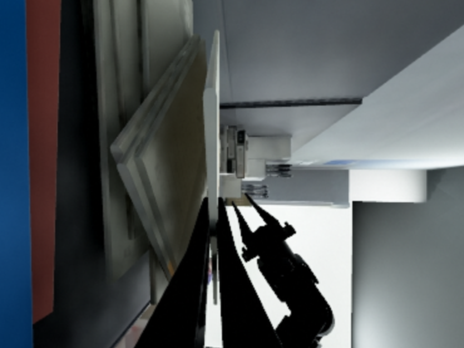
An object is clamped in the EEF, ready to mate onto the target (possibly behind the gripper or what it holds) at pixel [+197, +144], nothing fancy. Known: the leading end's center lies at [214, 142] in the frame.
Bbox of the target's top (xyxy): [141, 38, 213, 290]
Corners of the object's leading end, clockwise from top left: [214, 30], [216, 154], [213, 304], [202, 88]
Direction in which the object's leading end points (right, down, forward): [-1.00, 0.01, 0.08]
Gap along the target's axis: 1.51 cm
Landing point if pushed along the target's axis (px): [195, 142]
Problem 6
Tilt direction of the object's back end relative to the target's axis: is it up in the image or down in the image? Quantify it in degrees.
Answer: 0°
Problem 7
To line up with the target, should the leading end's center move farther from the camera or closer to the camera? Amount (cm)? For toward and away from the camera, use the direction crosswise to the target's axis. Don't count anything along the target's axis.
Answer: Unclear from this view: somewhere between 0.20 cm farther and 2.60 cm farther. A closer look or another angle would help.
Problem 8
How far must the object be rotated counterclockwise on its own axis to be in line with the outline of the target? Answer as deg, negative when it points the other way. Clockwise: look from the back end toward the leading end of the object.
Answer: 5
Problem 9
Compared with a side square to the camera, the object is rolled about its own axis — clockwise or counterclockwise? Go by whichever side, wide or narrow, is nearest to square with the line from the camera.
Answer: Counterclockwise
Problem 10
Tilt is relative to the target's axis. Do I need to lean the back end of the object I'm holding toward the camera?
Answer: Yes.
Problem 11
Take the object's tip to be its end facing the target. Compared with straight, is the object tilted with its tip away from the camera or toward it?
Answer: It's tilted with its tip toward the camera.
